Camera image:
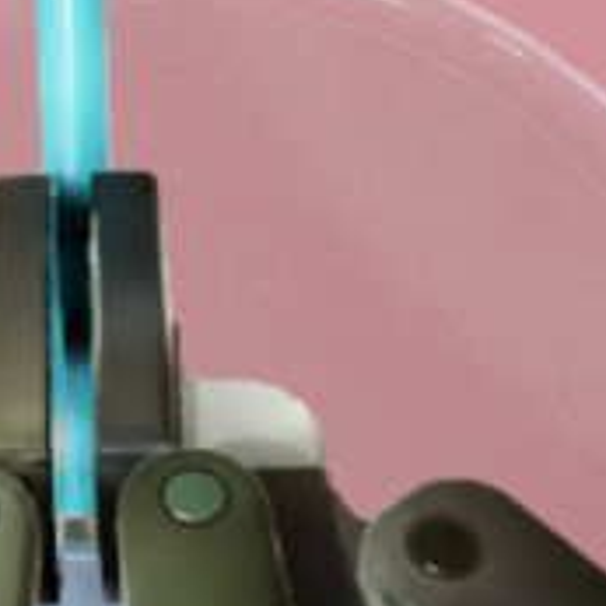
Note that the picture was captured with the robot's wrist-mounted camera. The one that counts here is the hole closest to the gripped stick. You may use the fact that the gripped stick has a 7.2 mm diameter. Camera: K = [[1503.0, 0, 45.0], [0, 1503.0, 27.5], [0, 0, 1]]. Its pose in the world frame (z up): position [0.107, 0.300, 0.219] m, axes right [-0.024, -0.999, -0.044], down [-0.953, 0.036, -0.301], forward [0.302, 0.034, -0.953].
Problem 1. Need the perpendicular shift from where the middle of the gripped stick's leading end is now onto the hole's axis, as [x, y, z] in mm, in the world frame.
[-1.0, 0.1, 2.9]
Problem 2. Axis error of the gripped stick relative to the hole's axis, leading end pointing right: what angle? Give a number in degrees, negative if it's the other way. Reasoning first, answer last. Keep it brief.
Leading end at [89, 501]
50 mm back along its center line: [73, 77]
If it were straight, that would be at [75, 60]
The difference has a component of 2.6 px left
At about 9.21 px/mm, that's 2.6 / 9.21 = 0.3 mm
Its tail end leans asin(0.3 / 50) = 0° that way
Final answer: 0
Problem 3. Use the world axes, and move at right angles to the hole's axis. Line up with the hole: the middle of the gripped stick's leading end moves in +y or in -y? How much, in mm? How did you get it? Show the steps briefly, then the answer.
Move right ≈ -0.2 mm, along [0.00, -1.00, -0.02]
Move away from the camera ≈ -3.0 mm, along [0.33, 0.02, -0.94]
y: -0.2 × -1.0 + -3.0 × 0.02 = 0.1 mm
Final answer: +y, 0.1 mm
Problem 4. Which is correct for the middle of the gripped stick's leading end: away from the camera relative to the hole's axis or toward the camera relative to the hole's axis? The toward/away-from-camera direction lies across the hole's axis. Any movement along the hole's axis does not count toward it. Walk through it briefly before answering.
Leading end at [89, 501], hole at [88, 528]
Gap along the axis ≈ 2.0 mm
Pushed straight in, it lands at [89, 519]
Its miss has a component of 9.6 px away from the camera
Scale that way ≈ 3.18 px/mm
Offset = 9.6 / 3.18 = 3.0 mm
Final answer: away
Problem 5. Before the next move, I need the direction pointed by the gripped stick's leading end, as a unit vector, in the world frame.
[-0.85, 0.00, -0.53]
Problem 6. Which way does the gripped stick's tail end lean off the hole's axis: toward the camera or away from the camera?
toward
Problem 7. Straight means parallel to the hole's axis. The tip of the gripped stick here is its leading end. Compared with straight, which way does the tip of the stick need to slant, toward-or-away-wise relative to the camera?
Toward the camera
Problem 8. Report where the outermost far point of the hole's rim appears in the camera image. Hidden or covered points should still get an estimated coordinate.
[87, 516]
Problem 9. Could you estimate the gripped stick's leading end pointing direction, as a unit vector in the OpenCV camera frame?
[0.04, 0.97, 0.25]
